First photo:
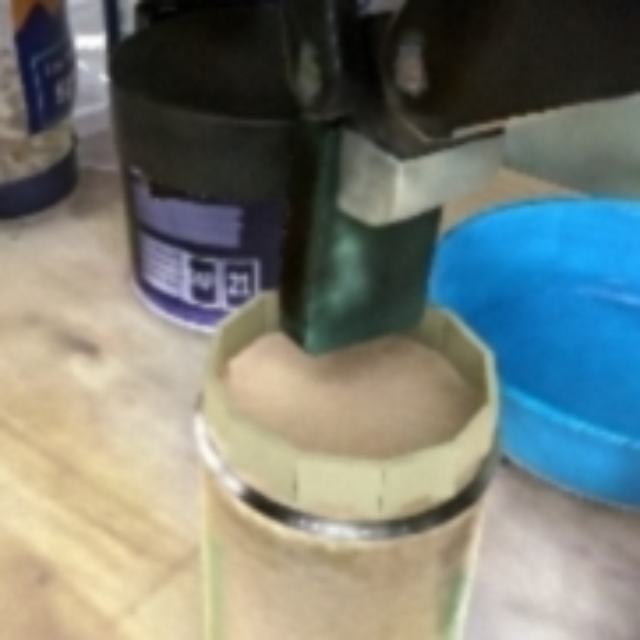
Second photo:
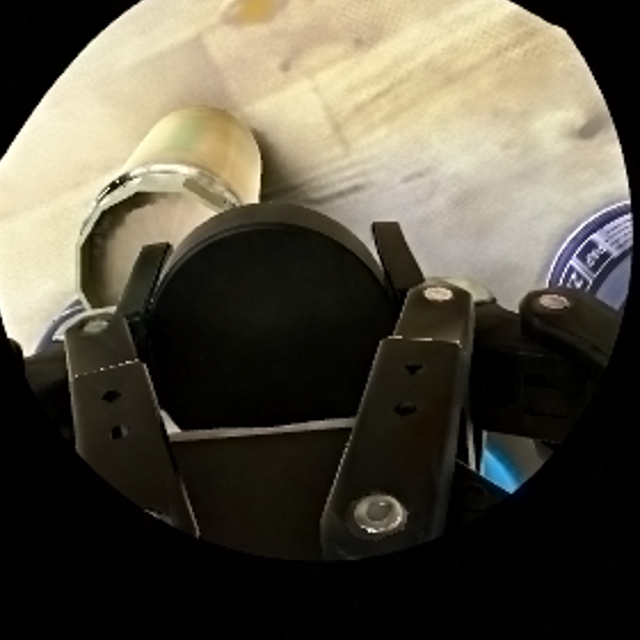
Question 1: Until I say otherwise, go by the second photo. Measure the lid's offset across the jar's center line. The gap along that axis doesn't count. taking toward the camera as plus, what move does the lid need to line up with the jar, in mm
-8.0 mm
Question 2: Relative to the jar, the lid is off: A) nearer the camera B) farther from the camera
A
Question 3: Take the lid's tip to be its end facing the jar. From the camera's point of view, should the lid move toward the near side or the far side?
Toward the far side.
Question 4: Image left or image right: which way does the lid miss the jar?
Image right
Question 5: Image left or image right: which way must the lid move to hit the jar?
Image left
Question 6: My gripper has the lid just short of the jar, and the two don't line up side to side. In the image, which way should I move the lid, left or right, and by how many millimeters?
Left, 27.5 mm
